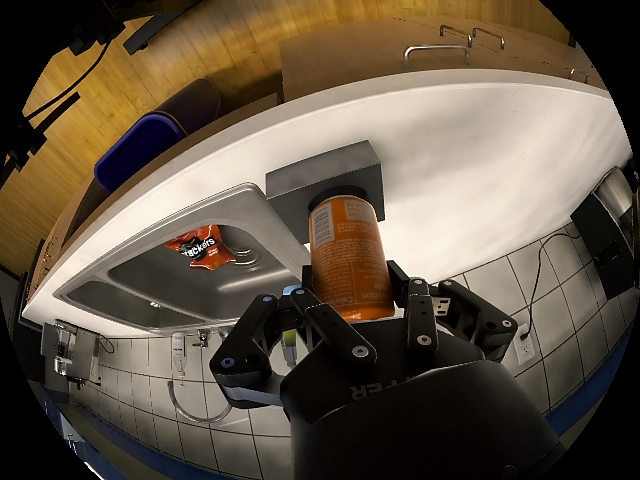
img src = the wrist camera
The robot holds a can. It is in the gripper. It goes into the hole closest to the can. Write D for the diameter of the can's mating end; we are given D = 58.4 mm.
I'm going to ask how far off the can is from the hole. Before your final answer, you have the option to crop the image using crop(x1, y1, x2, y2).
crop(260, 170, 450, 360)
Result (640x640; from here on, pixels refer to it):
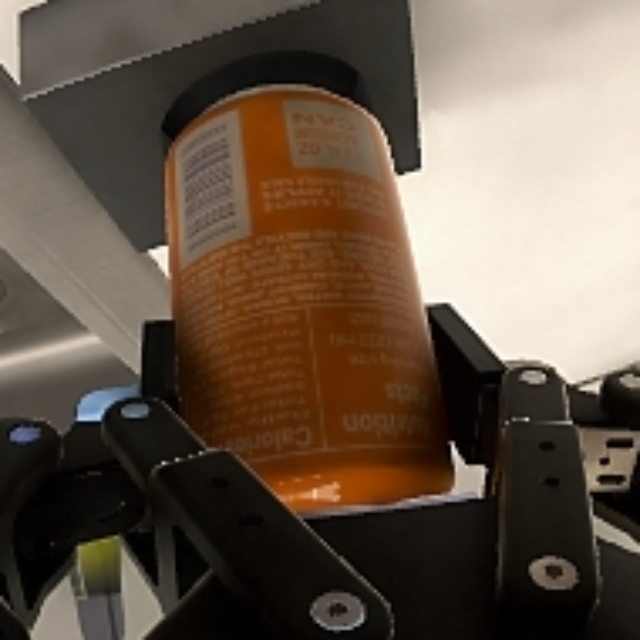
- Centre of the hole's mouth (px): [267, 129]
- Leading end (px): [274, 143]
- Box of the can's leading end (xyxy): [182, 81, 365, 194]
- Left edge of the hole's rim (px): [163, 159]
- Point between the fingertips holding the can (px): [297, 343]
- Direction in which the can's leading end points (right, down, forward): [-0.06, -0.86, 0.51]
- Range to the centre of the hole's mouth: 20.4 cm
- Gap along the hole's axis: 5 mm
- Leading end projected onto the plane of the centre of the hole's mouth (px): [269, 128]
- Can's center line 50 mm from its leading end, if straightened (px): [320, 311]
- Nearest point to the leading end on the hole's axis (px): [272, 144]
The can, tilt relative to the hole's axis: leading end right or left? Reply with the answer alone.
Right
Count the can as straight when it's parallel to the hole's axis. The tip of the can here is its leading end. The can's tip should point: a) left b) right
a
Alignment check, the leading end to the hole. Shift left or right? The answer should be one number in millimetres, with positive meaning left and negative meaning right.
1
